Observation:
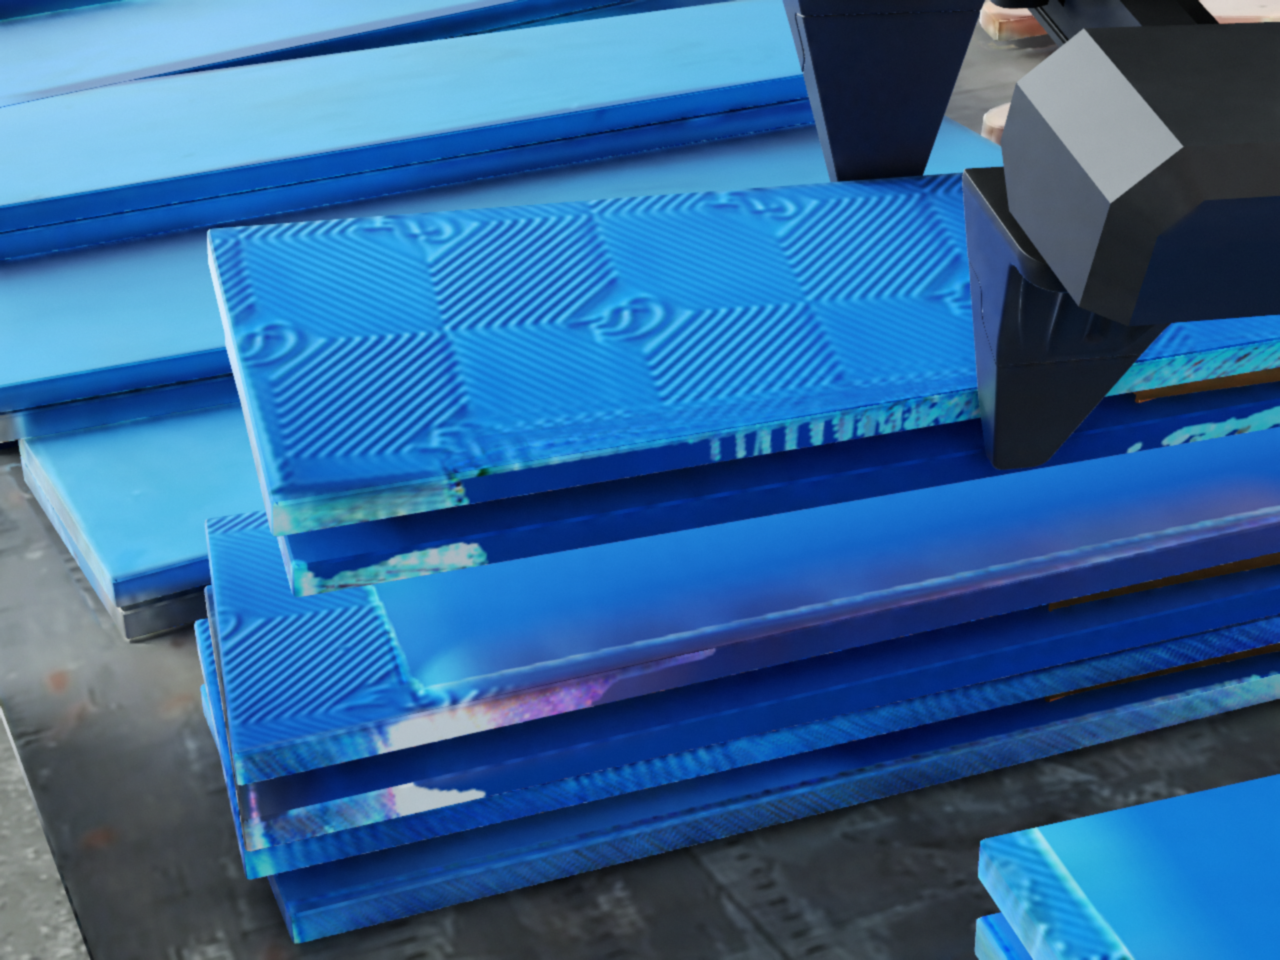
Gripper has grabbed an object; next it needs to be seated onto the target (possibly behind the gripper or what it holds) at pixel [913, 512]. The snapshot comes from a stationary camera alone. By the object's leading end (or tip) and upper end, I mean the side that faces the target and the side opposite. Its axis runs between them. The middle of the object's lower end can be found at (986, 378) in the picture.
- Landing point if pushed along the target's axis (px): (977, 518)
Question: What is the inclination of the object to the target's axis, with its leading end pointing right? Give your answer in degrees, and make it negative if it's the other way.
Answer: -6
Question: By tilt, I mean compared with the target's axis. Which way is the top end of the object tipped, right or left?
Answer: It's tipped right.
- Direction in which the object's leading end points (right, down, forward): [-0.08, 0.78, 0.63]
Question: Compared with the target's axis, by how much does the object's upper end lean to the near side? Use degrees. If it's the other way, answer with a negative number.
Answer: 7
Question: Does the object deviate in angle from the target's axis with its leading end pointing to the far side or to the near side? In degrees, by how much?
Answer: 7° to the far side
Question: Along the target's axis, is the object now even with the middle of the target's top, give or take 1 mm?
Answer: No
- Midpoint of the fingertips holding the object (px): (929, 338)
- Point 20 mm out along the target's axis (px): (917, 427)
